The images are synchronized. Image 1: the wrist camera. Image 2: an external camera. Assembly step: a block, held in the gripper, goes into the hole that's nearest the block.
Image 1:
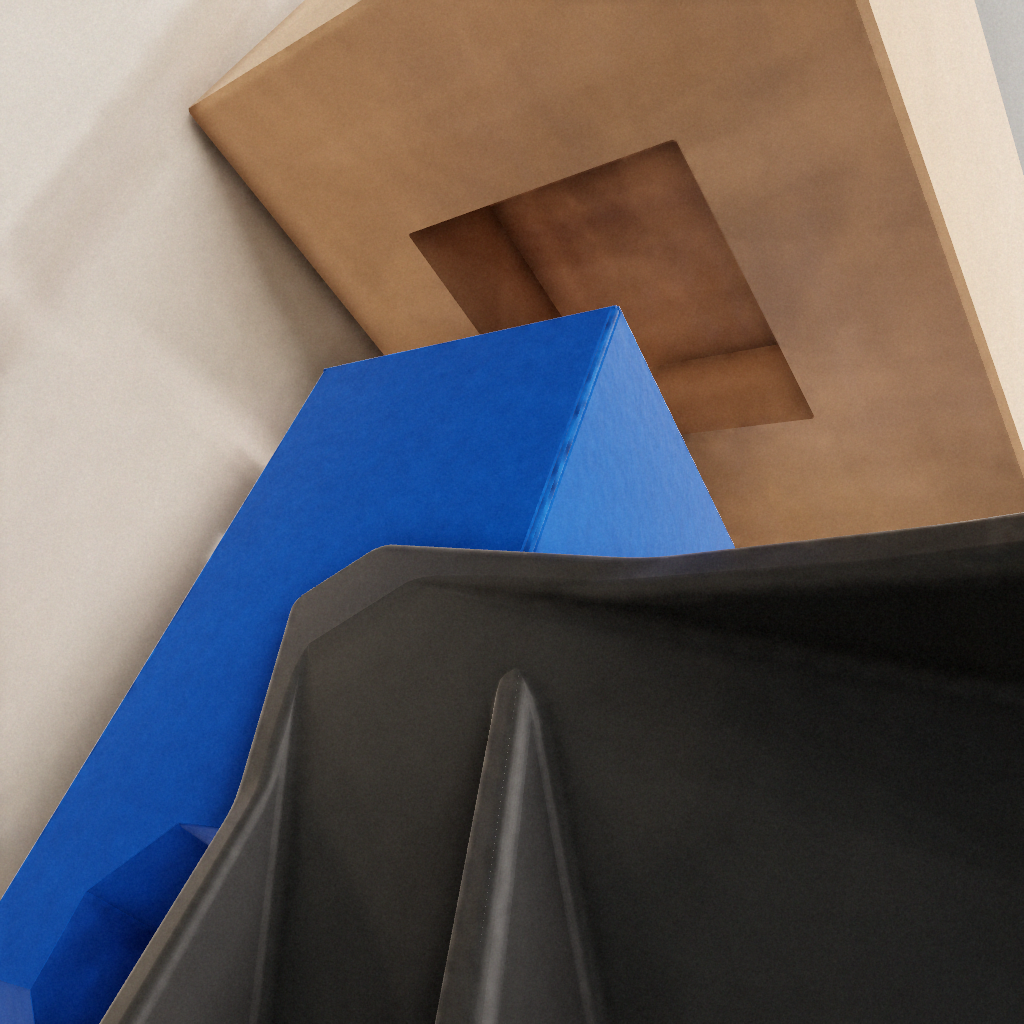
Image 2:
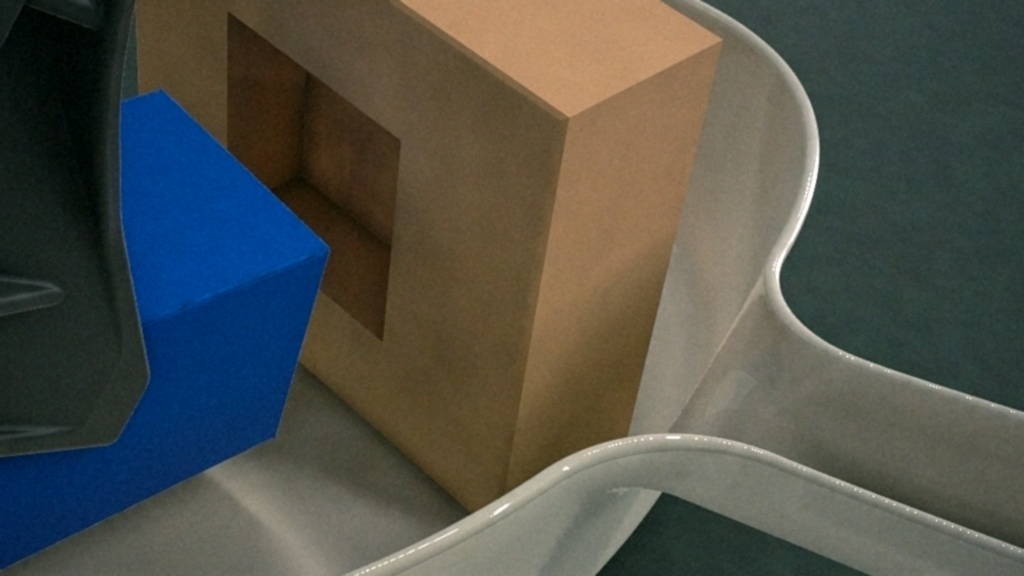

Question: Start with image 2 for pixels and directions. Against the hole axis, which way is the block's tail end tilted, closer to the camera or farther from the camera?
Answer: Closer

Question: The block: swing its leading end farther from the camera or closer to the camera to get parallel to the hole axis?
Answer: Closer

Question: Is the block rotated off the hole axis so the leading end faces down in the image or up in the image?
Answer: Down

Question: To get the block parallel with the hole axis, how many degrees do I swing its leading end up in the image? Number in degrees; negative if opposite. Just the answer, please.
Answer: 4

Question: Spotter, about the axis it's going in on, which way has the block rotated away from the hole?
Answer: Clockwise

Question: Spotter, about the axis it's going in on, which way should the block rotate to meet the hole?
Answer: Counterclockwise
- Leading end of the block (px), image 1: (533, 461)
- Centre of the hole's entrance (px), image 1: (607, 324)
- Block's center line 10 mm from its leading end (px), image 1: (512, 516)
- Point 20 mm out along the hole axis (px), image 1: (553, 423)
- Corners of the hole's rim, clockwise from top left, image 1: (407, 234), (675, 138), (815, 418), (562, 448)
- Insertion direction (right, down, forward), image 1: [0.41, -0.75, 0.52]
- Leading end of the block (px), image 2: (219, 265)
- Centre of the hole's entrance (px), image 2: (306, 179)
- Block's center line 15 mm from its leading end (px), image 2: (146, 294)
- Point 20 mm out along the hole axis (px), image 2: (213, 223)
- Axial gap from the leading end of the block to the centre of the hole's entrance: 22.2 mm
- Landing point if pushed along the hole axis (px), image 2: (321, 215)
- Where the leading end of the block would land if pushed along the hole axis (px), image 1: (592, 353)

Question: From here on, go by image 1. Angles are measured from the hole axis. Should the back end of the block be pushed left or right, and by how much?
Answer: Left, 6°

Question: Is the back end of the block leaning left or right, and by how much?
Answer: Right, 6°
